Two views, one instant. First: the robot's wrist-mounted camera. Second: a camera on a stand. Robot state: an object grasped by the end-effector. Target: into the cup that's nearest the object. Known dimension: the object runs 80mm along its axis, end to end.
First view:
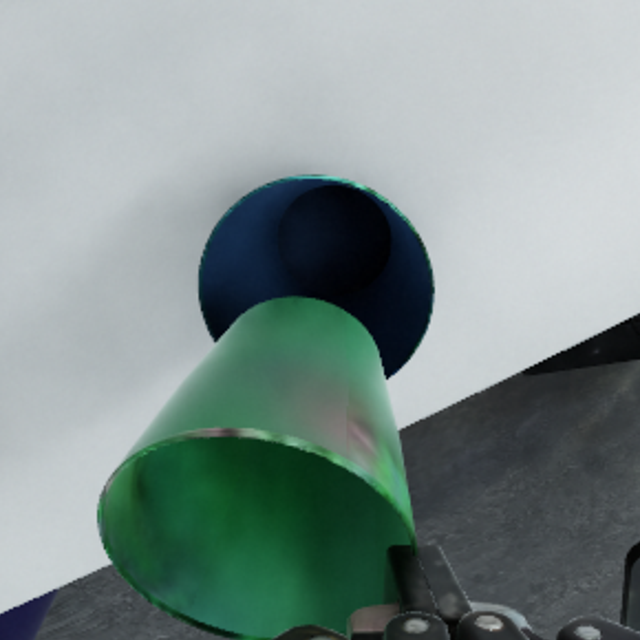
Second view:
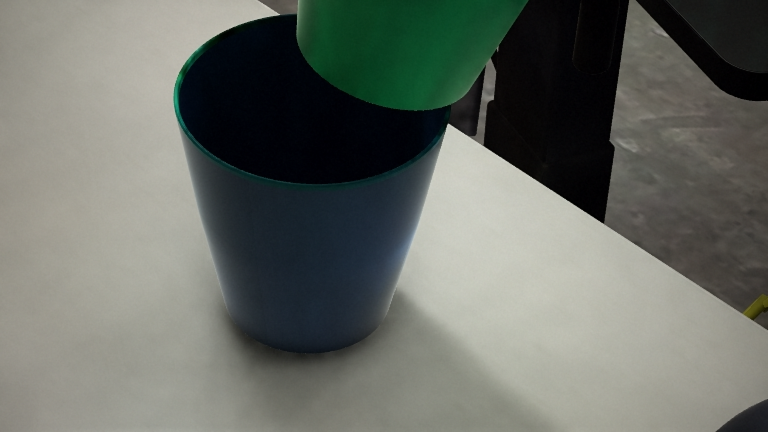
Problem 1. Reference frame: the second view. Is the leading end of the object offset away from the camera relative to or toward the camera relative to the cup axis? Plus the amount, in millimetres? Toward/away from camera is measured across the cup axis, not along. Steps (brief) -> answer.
The second view: leading end at [386, 52], cup at [312, 95]
The first view: leading end at [300, 366], cup at [314, 293]
Let g be the gap along the axis, d the offset away from the second view's camera, and s the offset to the right in the second view
s ≈ 20.2 mm
In the second view it looks 12.8 mm out along the axis: 0.78 g + 0.62 d - 0.01 s = 12.8
In the first view it looks 3.2 mm across the axis (right is positive): 1.0 d + 0.05 s = 3.2
Solving: g = 14.9 mm, d = 2.2 mm
Final answer: Away, 2.2 mm
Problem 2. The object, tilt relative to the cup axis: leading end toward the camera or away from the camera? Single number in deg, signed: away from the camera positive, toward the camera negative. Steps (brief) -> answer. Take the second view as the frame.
If it were straight, the object would be seen about 53° from end-on
It's seen about 56° from end-on
Its rear end leans 56 - 53 = 3° away from the camera, so its leading end points toward the camera
Final answer: -3
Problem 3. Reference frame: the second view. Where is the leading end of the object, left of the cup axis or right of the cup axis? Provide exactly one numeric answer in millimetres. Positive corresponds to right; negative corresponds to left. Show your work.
Leading end at [386, 52], cup at [312, 95]
Gap along the axis ≈ 15.0 mm
Pushed straight in, it lands at [383, 93]
Its miss has a component of 70.5 px right
Scale that way ≈ 3.5 px/mm
Offset = 70.5 / 3.5 = 20.1 mm
Final answer: +20.1
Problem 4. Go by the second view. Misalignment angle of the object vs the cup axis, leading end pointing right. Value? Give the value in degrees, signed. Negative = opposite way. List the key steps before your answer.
Leading end at [386, 52]
10 mm back along its center line: [395, 23]
If it were straight, that would be at [387, 23]
The difference has a component of 7.5 px right
At about 3.59 px/mm, that's 7.5 / 3.59 = 2.1 mm
Its rear end leans asin(2.1 / 10) = 12° that way, so its leading end points left
Final answer: -12
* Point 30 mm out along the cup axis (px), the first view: [304, 323]
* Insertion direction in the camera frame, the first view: [0.15, -0.48, 0.87]
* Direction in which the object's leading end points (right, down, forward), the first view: [0.16, -0.65, 0.74]
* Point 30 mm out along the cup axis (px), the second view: [315, 10]
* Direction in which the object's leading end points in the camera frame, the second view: [-0.26, 0.74, 0.62]
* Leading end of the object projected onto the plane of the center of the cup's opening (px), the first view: [305, 349]
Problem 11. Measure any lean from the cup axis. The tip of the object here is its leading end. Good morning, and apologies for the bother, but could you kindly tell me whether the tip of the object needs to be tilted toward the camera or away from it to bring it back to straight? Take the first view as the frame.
Away
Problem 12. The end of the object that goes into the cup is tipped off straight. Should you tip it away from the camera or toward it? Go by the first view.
away
